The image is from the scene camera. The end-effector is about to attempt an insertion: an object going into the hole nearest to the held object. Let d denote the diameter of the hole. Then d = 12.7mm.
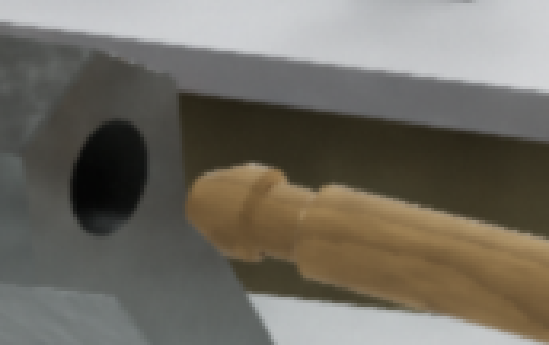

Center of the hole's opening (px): (110, 177)
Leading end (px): (201, 199)
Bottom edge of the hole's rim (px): (97, 235)
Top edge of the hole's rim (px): (123, 120)
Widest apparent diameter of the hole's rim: 119 px
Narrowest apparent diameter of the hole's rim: 73 px
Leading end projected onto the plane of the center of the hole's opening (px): (114, 184)
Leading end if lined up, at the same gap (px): (197, 192)

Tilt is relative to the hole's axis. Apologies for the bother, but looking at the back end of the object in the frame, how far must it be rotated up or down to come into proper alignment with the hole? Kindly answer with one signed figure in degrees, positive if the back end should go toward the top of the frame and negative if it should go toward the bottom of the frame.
+5°

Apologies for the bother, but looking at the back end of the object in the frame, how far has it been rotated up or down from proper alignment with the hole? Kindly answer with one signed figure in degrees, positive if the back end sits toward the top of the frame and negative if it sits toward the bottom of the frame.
-5°

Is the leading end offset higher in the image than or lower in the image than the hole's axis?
Lower

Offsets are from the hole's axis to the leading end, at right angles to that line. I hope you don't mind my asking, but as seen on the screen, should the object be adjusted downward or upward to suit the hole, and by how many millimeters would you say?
Upward, 0.7 mm

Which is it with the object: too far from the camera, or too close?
Too far from the camera, 0.9 mm.

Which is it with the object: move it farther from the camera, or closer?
Move it closer to the camera, 0.9 mm.
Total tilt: 5°
